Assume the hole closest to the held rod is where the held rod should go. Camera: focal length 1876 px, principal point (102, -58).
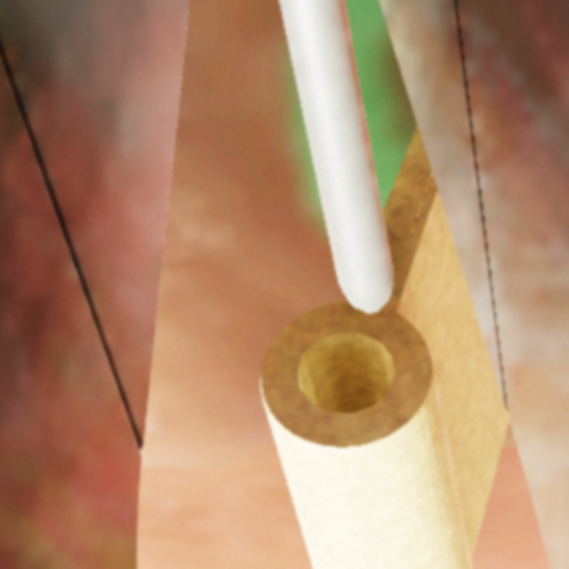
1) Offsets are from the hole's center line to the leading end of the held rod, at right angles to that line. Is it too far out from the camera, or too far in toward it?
Too far in toward the camera, 2.2 mm.
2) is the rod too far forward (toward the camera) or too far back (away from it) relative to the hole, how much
too far forward, 2.2 mm
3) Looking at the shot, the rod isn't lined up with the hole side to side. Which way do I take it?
Left
